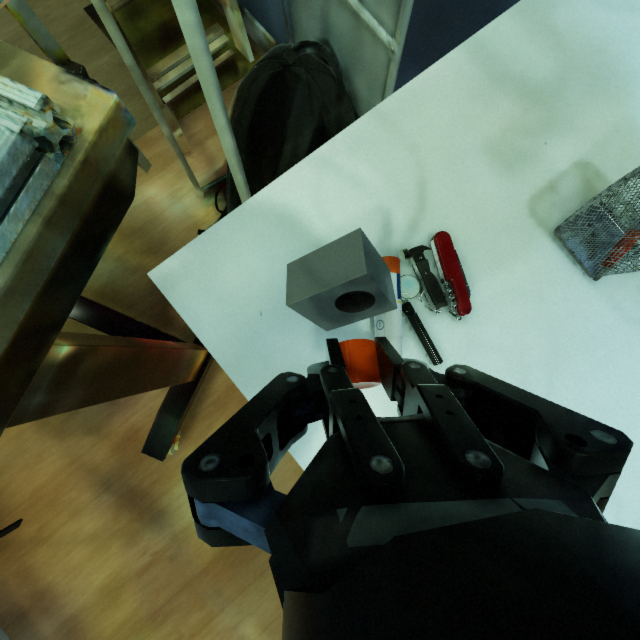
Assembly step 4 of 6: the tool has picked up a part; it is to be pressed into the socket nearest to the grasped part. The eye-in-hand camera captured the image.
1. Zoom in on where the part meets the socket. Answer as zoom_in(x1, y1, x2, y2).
zoom_in(260, 250, 430, 420)
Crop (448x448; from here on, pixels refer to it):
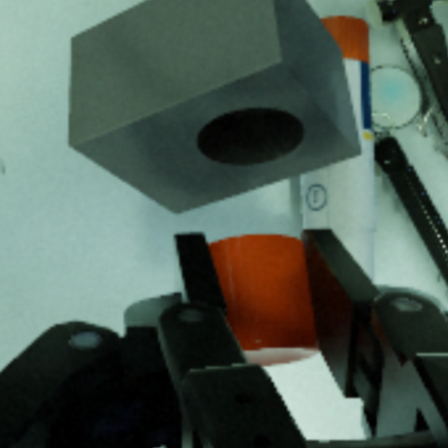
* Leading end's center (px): (248, 252)
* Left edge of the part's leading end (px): (192, 258)
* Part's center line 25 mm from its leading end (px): (261, 357)
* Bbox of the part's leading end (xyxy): [192, 233, 305, 269]
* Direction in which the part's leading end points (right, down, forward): [-0.06, -0.92, 0.40]
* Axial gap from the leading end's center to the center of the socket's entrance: 32 mm
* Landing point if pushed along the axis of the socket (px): (237, 139)
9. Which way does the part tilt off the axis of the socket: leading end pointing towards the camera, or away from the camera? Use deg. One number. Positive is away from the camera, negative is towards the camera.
-5
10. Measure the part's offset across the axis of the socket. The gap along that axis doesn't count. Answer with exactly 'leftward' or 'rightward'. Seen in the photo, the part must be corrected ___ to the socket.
rightward
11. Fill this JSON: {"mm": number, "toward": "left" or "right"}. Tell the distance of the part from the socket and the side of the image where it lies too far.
{"mm": 3, "toward": "left"}
